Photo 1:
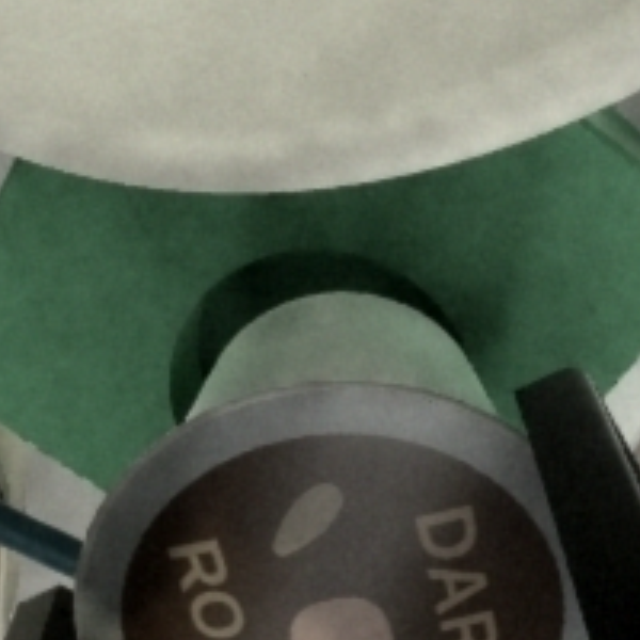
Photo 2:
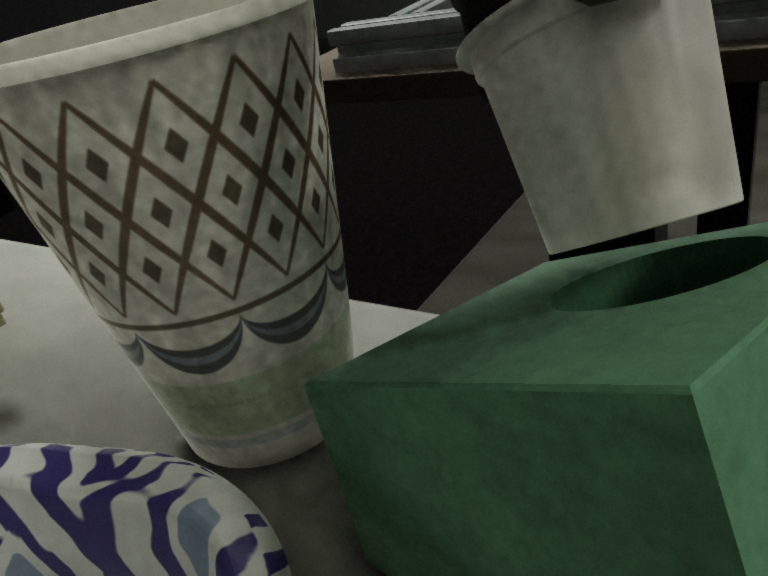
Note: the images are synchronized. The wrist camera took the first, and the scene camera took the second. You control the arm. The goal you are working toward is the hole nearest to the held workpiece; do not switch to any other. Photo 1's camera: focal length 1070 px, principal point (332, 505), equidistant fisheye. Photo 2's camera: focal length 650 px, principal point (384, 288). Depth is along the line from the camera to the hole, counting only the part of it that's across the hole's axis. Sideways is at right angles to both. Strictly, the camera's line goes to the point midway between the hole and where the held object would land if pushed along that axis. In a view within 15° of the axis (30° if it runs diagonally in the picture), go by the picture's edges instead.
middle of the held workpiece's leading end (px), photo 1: (342, 425)
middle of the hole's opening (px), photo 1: (318, 399)
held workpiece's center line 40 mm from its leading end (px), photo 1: (340, 607)
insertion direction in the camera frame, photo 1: [0.13, -0.49, 0.86]
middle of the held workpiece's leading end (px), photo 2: (641, 229)
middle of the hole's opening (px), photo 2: (655, 272)
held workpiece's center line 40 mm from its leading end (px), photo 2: (585, 35)
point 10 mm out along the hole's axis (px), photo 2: (641, 223)
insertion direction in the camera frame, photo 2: [0.33, 0.94, 0.11]
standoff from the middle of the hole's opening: 8 mm
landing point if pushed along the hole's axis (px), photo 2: (653, 268)
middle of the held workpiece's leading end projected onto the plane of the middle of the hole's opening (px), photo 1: (349, 399)
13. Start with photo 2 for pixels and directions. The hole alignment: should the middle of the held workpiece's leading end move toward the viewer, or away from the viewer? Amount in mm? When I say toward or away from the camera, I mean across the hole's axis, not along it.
toward, 4 mm
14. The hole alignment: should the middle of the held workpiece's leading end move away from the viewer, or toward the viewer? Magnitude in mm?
toward, 4 mm
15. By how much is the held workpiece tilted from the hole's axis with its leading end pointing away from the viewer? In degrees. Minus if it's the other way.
-7
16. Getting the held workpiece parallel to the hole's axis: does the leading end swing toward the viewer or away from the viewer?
away
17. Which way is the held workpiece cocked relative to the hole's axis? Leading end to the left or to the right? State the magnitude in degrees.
left, 1°
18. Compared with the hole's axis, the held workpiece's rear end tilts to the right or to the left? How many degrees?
right, 1°
